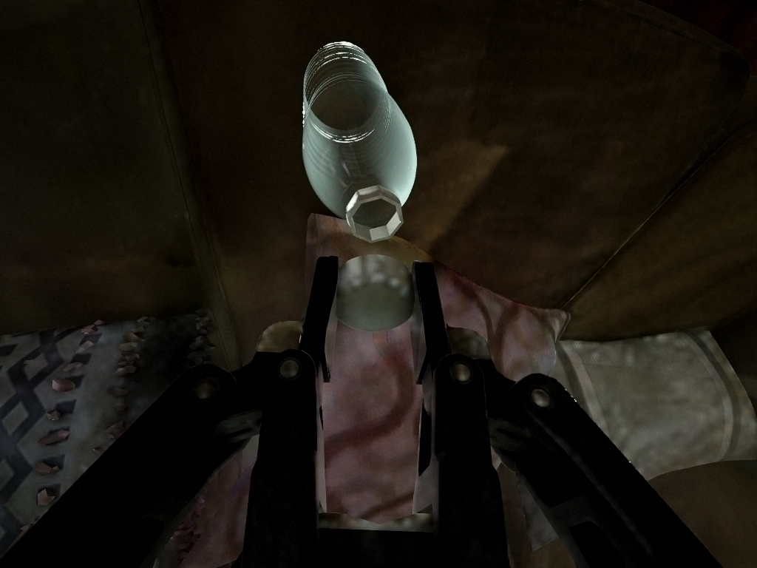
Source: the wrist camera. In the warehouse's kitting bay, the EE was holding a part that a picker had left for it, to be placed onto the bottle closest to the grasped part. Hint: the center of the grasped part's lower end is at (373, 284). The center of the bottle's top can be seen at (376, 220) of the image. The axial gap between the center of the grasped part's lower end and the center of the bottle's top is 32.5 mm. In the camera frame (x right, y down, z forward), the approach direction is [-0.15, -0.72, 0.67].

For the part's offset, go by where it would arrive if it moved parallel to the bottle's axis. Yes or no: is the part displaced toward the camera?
No

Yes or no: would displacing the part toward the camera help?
Yes

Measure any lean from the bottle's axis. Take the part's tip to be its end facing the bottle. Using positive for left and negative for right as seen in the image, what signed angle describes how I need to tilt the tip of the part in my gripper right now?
7.4°
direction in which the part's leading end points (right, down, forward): [-0.01, -0.73, 0.69]
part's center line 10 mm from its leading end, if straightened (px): (377, 304)
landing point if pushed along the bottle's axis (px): (363, 230)
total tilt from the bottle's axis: 7.6°
